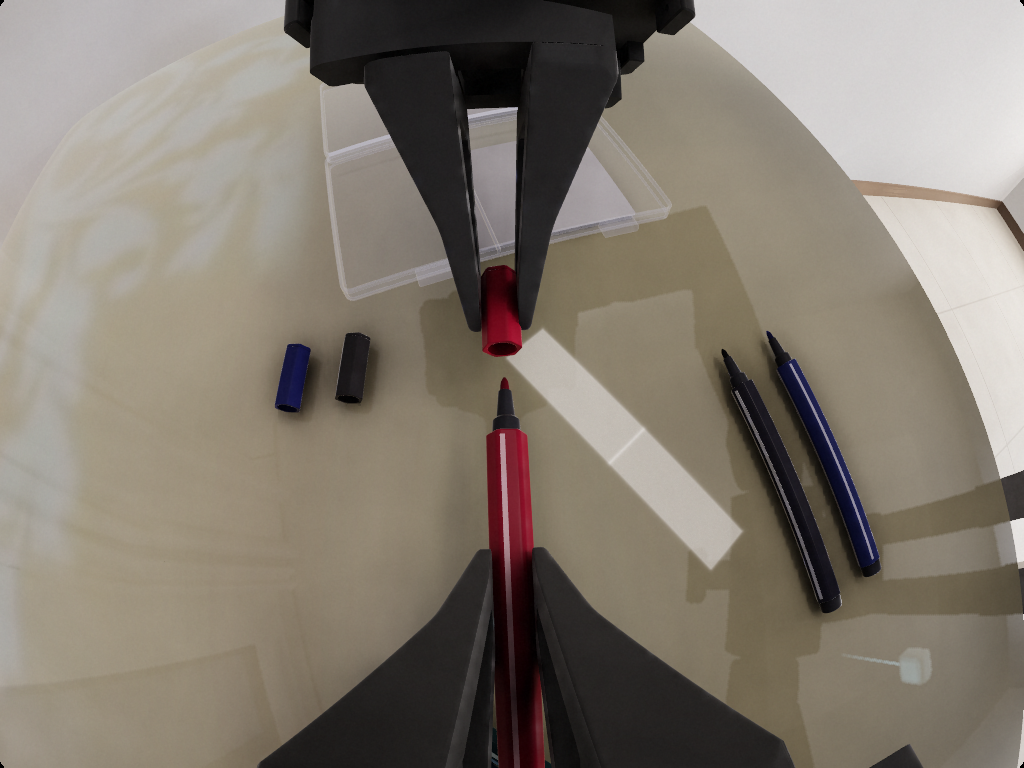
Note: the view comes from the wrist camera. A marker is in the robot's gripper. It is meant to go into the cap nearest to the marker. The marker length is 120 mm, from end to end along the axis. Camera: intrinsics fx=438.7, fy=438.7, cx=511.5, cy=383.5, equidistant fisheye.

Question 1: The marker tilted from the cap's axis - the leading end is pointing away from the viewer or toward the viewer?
away

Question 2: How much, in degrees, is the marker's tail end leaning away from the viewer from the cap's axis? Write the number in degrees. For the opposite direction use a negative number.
-6

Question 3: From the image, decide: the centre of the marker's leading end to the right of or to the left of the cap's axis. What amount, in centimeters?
0.0 cm

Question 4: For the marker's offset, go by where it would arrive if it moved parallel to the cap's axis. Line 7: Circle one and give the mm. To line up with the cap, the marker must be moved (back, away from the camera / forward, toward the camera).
Forward, toward the camera, 3 mm

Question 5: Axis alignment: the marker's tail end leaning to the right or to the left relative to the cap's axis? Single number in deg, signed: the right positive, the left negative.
0

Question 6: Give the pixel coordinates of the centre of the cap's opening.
(502, 349)

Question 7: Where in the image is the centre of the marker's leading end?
(504, 377)

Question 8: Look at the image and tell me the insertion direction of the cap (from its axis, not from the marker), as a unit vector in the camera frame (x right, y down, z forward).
[-0.05, -0.93, 0.35]

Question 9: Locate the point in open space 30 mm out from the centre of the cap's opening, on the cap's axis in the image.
(507, 452)

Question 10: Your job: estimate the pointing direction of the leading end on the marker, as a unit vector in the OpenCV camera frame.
[-0.04, -0.89, 0.46]

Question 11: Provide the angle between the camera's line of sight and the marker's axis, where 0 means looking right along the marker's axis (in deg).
62

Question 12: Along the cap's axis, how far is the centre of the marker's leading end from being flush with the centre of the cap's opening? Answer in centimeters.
0.8 cm

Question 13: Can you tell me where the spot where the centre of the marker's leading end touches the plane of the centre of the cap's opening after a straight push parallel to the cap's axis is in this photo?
(503, 353)
